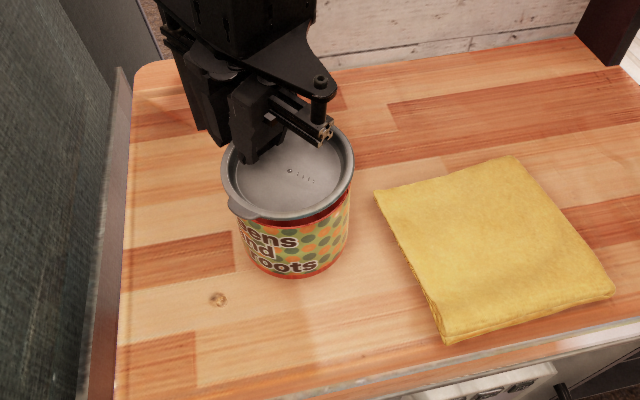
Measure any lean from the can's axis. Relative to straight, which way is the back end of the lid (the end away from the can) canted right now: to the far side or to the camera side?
Camera side

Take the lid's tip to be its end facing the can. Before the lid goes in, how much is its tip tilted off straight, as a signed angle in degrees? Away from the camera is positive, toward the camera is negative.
+2°

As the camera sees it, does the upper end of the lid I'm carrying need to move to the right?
Yes
